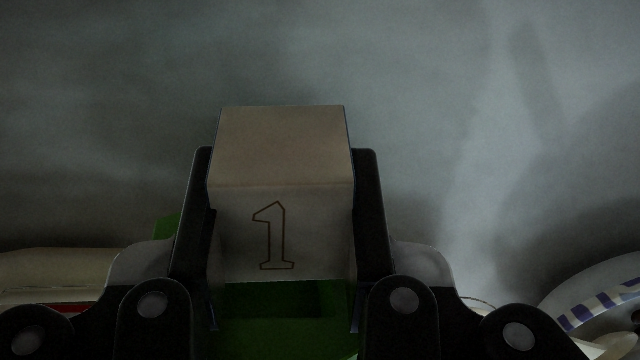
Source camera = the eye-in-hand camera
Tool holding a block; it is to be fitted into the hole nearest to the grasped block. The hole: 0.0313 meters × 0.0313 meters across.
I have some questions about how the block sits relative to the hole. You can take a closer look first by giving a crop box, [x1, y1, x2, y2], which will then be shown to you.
[130, 80, 410, 360]
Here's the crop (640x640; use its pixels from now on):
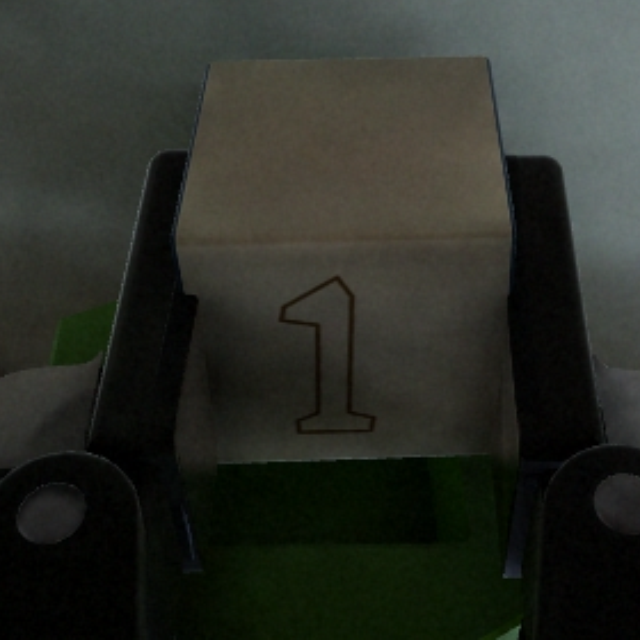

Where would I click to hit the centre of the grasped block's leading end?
[359, 357]

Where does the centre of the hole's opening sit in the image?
[319, 430]

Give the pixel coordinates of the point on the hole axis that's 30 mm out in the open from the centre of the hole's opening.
[338, 225]

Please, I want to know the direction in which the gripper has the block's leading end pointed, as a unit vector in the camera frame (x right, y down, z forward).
[0.00, 0.78, 0.63]

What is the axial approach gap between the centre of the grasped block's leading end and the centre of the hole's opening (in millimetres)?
9.6

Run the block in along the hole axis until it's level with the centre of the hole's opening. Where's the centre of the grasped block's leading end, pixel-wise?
[352, 416]

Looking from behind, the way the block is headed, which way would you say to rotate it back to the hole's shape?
Counterclockwise.

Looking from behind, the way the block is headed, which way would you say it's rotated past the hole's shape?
Clockwise.

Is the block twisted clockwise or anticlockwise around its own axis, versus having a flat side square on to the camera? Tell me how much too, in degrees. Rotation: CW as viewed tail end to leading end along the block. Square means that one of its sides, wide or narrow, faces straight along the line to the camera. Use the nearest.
3 deg clockwise

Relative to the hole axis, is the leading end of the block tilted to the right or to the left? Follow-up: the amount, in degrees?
7 deg right

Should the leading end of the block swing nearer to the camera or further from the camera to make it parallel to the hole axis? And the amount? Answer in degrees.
1 deg nearer

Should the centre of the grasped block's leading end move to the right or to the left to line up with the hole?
left

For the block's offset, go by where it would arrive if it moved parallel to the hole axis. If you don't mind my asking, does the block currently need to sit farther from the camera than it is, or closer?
closer

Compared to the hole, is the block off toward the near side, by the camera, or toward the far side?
Toward the far side, 2.6 mm.

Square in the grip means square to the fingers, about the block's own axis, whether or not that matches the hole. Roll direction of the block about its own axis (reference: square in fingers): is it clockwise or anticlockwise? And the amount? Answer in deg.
0 deg
